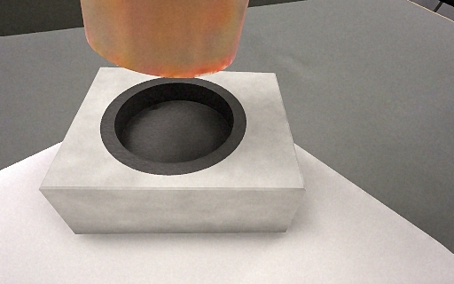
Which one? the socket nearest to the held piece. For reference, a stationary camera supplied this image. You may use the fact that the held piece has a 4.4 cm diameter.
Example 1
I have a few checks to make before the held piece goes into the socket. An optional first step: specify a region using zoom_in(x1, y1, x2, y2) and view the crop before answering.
zoom_in(30, 0, 280, 250)
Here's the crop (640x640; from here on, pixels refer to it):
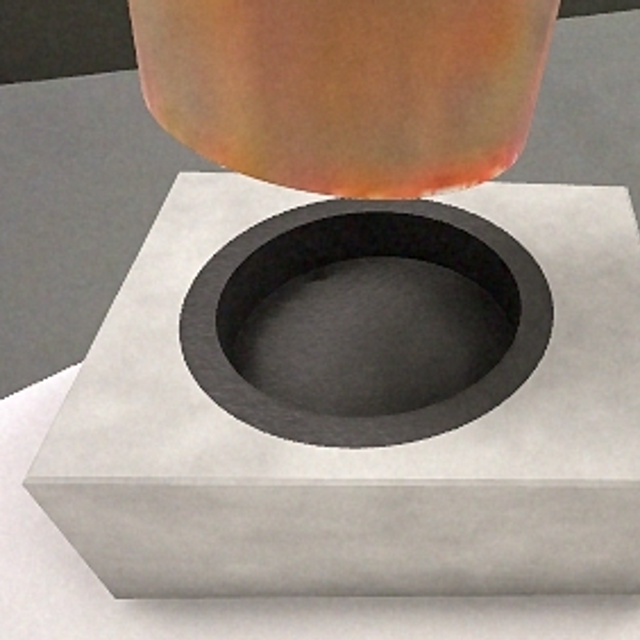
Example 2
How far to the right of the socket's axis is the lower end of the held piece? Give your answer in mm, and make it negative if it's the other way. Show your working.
Bottom at [347, 100], socket at [372, 299]
Gap along the axis ≈ 32.2 mm
Pushed straight in, it lands at [368, 299]
Its miss has a component of 3.8 px to the left
Scale that way ≈ 6.6 px/mm
Offset = 3.8 / 6.6 = 0.6 mm
Answer: -0.6
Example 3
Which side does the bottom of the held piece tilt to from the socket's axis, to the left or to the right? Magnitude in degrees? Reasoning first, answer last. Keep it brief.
Bottom at [347, 100]
10 mm back along its center line: [351, 12]
If it were straight, that would be at [337, 13]
The difference has a component of 14.2 px to the right
At about 9.27 px/mm, that's 14.2 / 9.27 = 1.5 mm
Its upper end leans asin(1.5 / 10) = 9° that way, so its bottom points to the left
Answer: left, 9°
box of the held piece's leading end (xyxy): [142, 25, 526, 201]
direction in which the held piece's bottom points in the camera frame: [-0.20, 0.71, 0.68]
